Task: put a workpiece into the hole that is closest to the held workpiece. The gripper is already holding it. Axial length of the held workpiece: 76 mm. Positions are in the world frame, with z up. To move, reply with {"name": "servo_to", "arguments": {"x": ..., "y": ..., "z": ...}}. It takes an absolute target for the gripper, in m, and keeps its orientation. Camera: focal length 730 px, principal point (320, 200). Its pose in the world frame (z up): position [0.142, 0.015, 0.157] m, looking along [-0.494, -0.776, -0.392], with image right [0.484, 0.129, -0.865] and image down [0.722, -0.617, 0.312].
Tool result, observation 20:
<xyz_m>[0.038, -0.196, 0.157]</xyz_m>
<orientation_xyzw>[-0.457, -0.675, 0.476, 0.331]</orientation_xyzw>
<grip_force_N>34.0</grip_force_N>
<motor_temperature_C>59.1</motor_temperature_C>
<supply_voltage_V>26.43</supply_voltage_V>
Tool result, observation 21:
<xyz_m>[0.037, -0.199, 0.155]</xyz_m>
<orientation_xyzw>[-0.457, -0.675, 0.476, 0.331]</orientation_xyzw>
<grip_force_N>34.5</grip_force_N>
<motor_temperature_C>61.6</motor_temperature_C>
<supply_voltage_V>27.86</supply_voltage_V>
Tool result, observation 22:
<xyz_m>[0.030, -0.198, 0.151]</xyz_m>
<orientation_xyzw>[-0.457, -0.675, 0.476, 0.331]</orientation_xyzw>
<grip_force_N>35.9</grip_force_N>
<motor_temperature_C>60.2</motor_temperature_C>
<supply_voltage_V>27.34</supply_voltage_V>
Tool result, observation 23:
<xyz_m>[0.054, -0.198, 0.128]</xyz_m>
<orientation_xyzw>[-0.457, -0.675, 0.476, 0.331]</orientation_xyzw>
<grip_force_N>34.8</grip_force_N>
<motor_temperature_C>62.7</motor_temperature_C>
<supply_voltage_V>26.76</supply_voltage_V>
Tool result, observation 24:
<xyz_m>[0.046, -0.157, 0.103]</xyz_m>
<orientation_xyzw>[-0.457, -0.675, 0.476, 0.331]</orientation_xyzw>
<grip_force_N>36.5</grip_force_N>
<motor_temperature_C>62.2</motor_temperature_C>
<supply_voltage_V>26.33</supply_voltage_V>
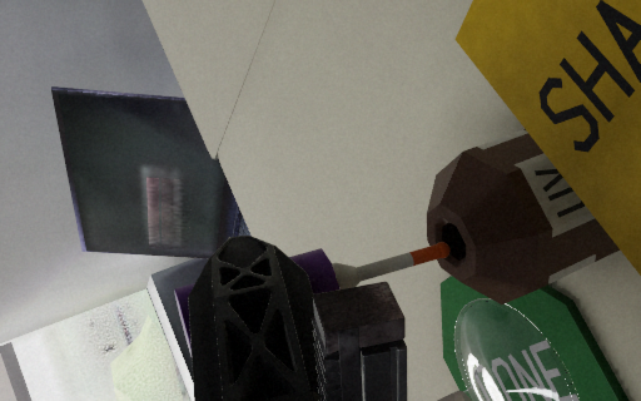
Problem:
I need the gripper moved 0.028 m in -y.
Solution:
{"name": "servo_to", "arguments": {"x": 0.046, "y": -0.185, "z": 0.103}}
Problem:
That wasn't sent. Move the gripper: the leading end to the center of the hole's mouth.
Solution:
{"name": "servo_to", "arguments": {"x": 0.044, "y": -0.159, "z": 0.100}}
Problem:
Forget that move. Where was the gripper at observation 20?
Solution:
[0.038, -0.196, 0.157]
